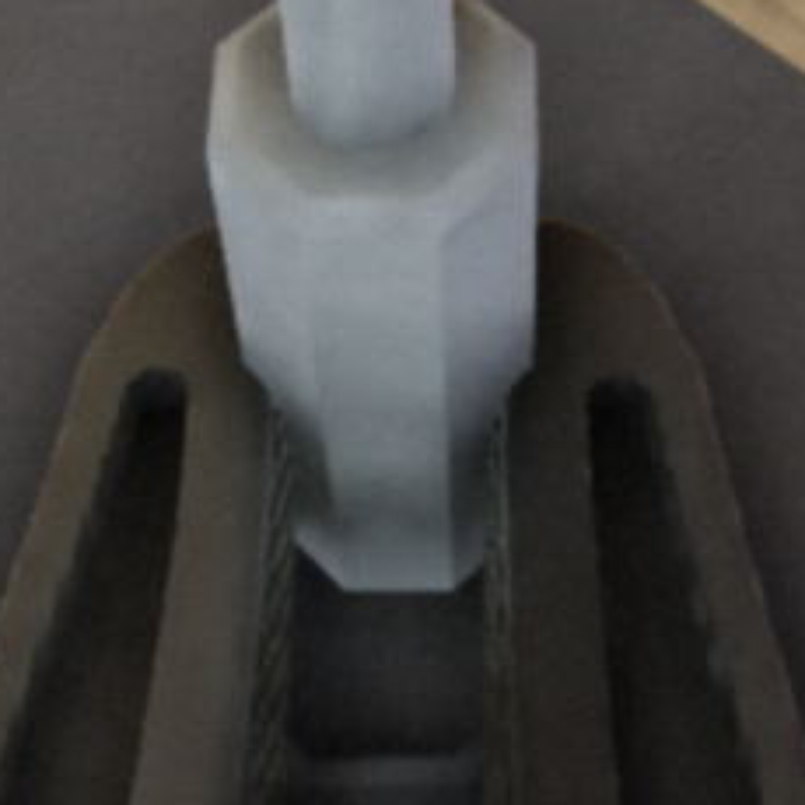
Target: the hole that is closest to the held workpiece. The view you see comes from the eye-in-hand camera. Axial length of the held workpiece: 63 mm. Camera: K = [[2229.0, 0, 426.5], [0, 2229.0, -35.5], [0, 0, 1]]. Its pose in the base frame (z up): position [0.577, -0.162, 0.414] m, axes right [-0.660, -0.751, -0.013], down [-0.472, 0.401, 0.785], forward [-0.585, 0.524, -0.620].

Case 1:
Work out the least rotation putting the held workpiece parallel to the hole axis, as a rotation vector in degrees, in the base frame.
[-1, -1, 6]
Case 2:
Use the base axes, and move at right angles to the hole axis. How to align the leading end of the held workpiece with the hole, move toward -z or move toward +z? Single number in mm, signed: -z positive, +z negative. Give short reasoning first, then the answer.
Move to the right ≈ -2.4 mm, along [-0.52, -0.79, -0.33]
Move further from the camera ≈ -2.3 mm, along [0.18, 0.27, -0.94]
z: -2.4 × -0.33 + -2.3 × -0.94 = 3.0 mm
Answer: -3.0
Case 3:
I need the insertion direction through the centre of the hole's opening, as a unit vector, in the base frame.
[-0.83, 0.55, 0.00]
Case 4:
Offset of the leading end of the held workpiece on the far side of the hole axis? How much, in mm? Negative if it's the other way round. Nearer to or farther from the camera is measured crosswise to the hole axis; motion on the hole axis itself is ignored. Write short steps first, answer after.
Leading end at (402, 479), hole at (386, 585)
Gap along the axis ≈ 5.4 mm
Pushed straight in, it lands at (418, 526)
Its miss has a component of 44.1 px further from the camera
Scale that way ≈ 19.03 px/mm
Offset = 44.1 / 19.03 = 2.3 mm
Answer: 2.3
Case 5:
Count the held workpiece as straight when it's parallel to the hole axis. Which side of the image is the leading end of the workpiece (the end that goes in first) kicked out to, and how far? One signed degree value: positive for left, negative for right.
6°
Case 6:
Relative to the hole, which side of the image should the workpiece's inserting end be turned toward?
Right
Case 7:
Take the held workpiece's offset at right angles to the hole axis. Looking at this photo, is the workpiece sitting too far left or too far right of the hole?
It's sitting too far right.
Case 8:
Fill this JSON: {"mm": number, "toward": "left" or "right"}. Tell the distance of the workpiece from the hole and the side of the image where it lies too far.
{"mm": 2.4, "toward": "right"}
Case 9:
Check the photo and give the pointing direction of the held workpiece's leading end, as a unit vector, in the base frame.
[-0.77, 0.64, 0.02]
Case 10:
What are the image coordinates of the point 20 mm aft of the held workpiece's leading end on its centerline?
(385, 254)
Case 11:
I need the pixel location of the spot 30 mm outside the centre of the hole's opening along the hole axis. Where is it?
(269, 272)
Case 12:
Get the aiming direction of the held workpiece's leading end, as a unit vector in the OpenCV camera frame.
[0.03, 0.63, 0.77]
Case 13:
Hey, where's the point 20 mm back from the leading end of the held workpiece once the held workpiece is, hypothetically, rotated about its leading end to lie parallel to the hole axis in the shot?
(332, 264)
